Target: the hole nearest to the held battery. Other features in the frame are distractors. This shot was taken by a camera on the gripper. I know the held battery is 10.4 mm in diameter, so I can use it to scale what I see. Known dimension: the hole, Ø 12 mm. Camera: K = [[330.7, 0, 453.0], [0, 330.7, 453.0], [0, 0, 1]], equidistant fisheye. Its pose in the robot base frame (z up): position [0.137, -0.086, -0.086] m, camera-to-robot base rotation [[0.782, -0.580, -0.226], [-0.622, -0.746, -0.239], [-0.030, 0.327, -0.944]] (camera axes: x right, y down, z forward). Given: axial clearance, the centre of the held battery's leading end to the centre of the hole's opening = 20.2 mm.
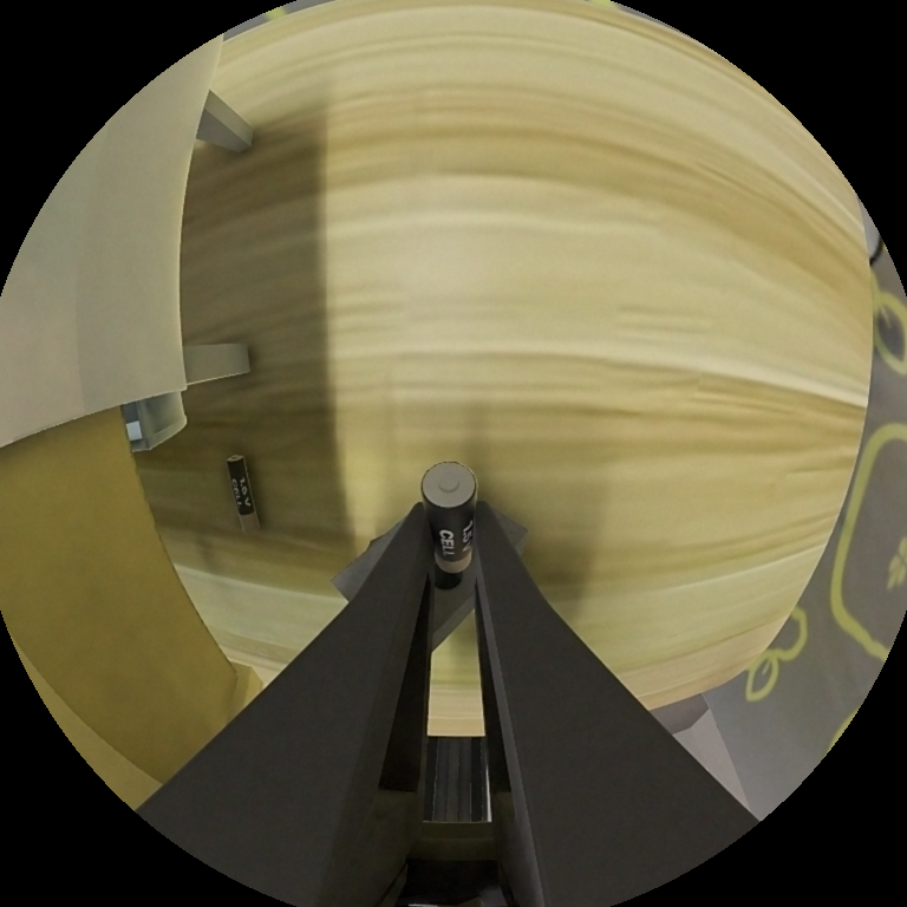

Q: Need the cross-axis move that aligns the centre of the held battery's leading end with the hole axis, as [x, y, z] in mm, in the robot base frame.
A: [-2.3, 3.4, -3.0]
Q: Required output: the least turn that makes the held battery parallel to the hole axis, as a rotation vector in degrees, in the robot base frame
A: [-9, 5, 2]
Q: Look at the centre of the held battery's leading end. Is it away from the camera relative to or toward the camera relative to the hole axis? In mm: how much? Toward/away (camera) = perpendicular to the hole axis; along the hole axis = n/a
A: 3.9 mm toward
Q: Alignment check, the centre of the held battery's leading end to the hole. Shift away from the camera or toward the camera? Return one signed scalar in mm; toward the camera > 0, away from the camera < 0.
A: -3.9
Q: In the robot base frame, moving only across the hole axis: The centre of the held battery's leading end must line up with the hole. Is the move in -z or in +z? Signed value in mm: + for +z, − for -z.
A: -3.0
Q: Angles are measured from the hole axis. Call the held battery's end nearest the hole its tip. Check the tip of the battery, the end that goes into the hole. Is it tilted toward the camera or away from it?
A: Away from it
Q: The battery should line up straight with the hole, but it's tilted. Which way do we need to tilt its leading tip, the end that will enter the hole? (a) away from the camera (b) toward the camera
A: b
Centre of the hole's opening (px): (446, 574)
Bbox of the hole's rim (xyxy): [429, 559, 463, 590]
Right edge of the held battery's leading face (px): (470, 553)
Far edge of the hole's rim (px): (443, 559)
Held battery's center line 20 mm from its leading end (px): (451, 532)
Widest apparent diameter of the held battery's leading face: 35 px
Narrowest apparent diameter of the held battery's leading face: 33 px
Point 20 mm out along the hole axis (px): (440, 547)
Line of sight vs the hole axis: 25°
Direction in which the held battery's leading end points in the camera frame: [0.02, 0.58, 0.82]
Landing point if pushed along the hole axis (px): (456, 583)
